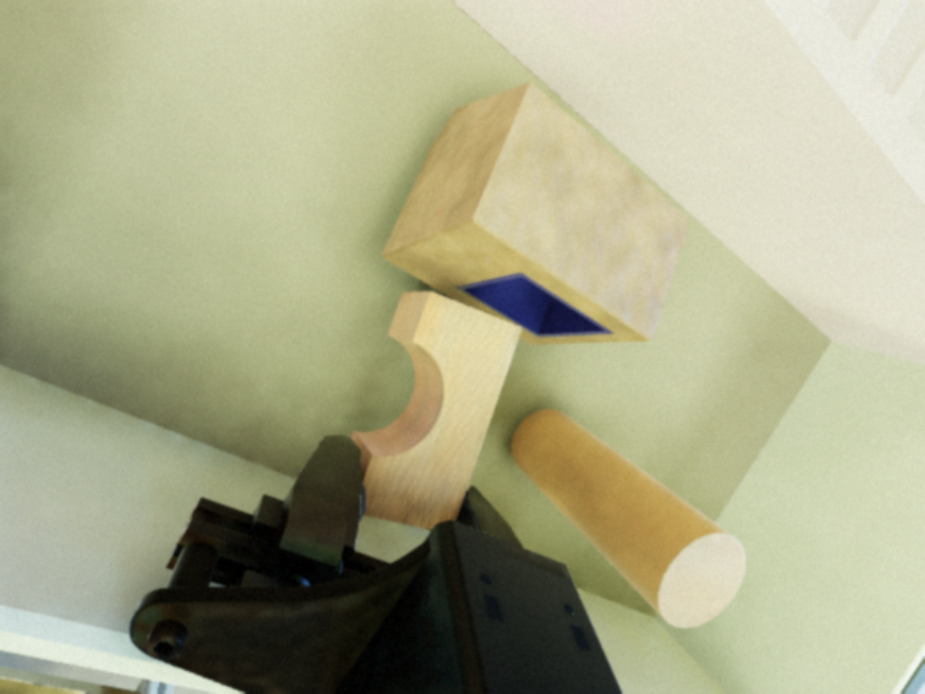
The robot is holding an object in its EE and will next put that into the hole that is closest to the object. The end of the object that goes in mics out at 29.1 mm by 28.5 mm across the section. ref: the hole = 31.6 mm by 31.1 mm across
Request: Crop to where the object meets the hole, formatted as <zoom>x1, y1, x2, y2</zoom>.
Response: <zoom>240, 100, 740, 600</zoom>
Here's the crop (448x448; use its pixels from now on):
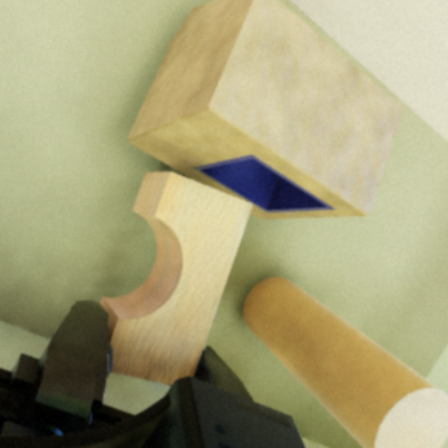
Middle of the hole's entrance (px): [261, 187]
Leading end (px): [197, 187]
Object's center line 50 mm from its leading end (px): [146, 332]
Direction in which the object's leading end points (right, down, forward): [0.33, -0.94, 0.04]
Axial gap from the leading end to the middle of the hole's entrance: 7.6 mm
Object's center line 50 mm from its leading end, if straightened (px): [137, 331]
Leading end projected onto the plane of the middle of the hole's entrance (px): [205, 166]
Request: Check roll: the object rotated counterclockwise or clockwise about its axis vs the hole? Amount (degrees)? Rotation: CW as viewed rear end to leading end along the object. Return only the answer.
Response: Counterclockwise, 6.5 degrees
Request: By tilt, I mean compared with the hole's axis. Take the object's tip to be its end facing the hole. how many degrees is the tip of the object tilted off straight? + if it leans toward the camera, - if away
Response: +10.8°
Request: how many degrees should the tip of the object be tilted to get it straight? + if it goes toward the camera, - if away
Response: -10.8°
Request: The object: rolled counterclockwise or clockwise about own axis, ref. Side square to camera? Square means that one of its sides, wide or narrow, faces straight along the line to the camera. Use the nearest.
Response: Clockwise
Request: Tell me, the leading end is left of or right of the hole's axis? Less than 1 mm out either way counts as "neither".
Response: Left
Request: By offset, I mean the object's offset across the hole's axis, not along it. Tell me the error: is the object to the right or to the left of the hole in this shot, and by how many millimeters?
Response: To the left, 19.6 millimeters
